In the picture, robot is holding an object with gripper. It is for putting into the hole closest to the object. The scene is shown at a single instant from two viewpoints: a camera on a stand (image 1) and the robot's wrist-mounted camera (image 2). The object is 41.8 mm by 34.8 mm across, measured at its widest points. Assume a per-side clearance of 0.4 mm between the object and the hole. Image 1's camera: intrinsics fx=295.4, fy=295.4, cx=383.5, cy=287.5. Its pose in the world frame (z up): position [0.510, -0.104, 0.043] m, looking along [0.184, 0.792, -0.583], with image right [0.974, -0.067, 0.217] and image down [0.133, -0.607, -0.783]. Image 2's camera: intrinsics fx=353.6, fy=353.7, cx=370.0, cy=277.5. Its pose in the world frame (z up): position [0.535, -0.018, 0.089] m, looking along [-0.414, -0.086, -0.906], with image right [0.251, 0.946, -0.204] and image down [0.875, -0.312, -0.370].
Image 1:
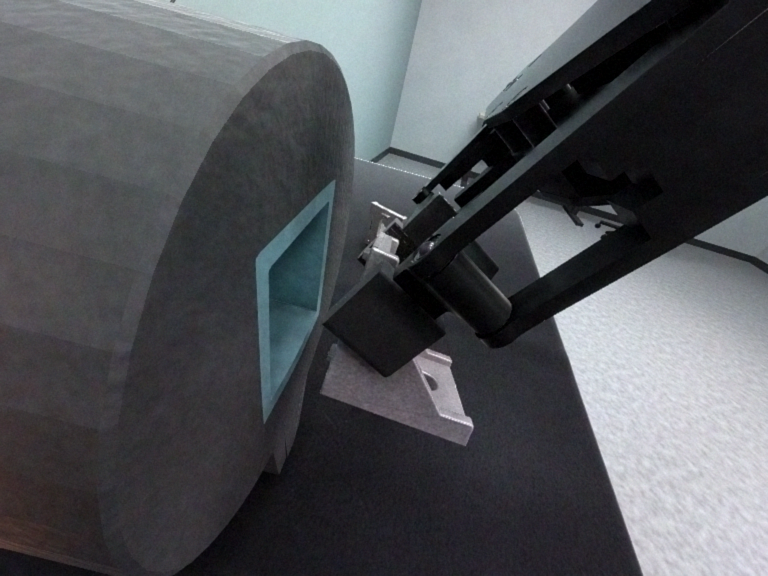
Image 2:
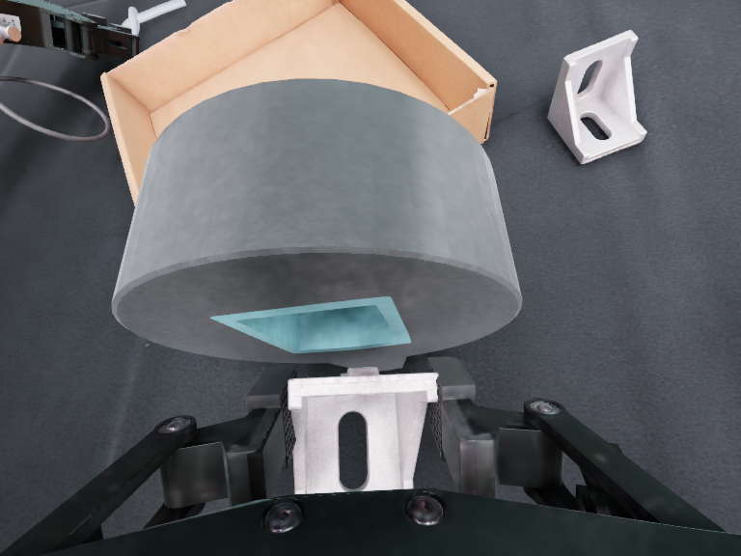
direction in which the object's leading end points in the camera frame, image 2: [-0.05, -0.96, 0.29]
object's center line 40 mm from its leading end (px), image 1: (474, 351)
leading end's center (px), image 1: (345, 304)
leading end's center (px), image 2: (356, 370)
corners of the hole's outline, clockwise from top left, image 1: (329, 199), (316, 315), (270, 406), (268, 268)
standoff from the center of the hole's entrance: 0.0108 m

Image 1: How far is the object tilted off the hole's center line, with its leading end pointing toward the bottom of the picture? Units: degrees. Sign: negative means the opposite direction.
-5

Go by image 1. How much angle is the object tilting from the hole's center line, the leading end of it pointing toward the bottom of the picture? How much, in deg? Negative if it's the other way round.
-5
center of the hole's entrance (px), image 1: (300, 300)
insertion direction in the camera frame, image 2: [-0.05, -0.92, 0.39]

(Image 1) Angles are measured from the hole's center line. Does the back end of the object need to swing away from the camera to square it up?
No
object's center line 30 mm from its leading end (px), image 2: (359, 489)
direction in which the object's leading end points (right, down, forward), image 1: [-0.94, -0.35, -0.05]
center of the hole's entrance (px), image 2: (330, 333)

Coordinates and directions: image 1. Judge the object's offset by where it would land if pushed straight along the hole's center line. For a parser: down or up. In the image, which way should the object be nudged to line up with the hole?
down

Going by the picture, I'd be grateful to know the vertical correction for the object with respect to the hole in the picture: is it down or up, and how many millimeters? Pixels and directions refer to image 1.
Down, 2.1 mm

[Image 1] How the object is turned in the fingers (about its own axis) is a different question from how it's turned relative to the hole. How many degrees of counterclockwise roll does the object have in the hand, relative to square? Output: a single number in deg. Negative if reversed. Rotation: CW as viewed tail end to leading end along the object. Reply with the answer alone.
-9
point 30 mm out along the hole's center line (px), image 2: (330, 446)

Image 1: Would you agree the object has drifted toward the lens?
No

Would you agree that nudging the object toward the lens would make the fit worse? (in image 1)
No
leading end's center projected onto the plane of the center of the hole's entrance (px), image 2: (354, 333)
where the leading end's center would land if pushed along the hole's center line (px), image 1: (308, 294)
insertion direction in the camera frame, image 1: [-0.97, -0.26, -0.01]
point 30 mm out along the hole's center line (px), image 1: (412, 329)

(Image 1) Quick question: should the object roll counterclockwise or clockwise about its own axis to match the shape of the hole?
counterclockwise

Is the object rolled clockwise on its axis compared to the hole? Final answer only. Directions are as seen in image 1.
yes
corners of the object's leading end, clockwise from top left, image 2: (339, 373), (347, 367), (379, 366), (362, 372)

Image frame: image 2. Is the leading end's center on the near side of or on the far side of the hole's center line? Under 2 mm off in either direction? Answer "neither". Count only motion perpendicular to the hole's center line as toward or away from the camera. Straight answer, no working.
neither

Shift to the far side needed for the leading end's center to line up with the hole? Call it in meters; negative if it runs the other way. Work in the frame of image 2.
-0.0012
